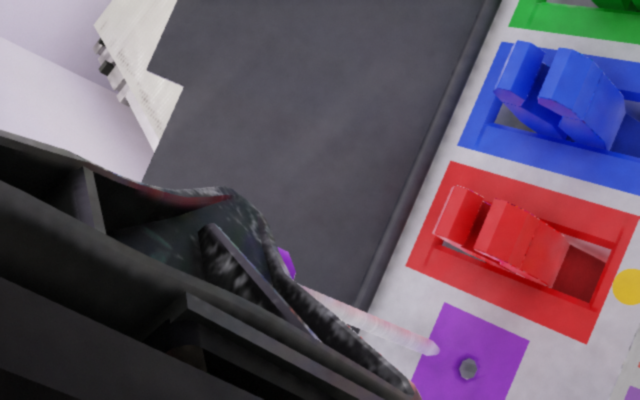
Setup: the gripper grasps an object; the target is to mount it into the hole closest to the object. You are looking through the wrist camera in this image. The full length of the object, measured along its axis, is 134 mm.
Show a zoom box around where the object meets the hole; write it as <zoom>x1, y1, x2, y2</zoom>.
<zoom>360, 260, 500, 400</zoom>
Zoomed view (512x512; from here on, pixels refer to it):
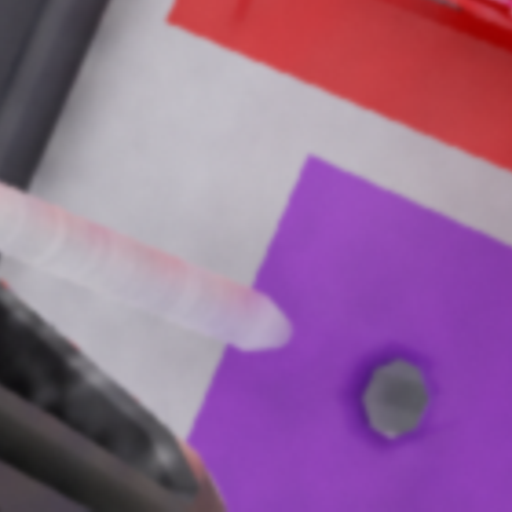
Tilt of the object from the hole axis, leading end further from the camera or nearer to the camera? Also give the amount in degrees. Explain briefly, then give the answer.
If it were straight, the object would be seen about 31° from end-on
It's seen about 40° from end-on
Its back end leans 40 - 31 = 9° further from the camera, so its leading end points nearer to the camera
Answer: 9 degrees nearer
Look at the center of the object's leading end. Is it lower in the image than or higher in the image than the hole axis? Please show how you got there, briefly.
Leading end at (280, 332), hole at (383, 395)
Gap along the axis ≈ 17.0 mm
Pushed straight in, it lands at (374, 361)
Its miss has a component of 30.6 px toward the top of the picture
Scale that way ≈ 11.2 px/mm
Offset = 30.6 / 11.2 = 2.7 mm
Answer: higher
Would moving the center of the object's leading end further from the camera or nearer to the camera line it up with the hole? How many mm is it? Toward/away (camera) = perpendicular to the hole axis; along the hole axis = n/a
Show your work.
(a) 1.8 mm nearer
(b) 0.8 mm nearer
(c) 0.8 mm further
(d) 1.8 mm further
Leading end at (280, 332), hole at (383, 395)
Gap along the axis ≈ 17.0 mm
Pushed straight in, it lands at (374, 361)
Its miss has a component of 17.6 px further from the camera
Scale that way ≈ 9.96 px/mm
Offset = 17.6 / 9.96 = 1.8 mm
Answer: a
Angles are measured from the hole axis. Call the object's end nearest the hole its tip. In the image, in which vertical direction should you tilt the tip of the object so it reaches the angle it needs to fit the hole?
Up
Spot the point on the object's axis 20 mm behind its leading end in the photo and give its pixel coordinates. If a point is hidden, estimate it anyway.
(132, 272)
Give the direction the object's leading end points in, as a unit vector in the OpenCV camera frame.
[0.70, 0.37, 0.61]
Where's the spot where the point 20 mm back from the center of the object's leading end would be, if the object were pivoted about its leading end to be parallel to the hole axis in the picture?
(156, 295)
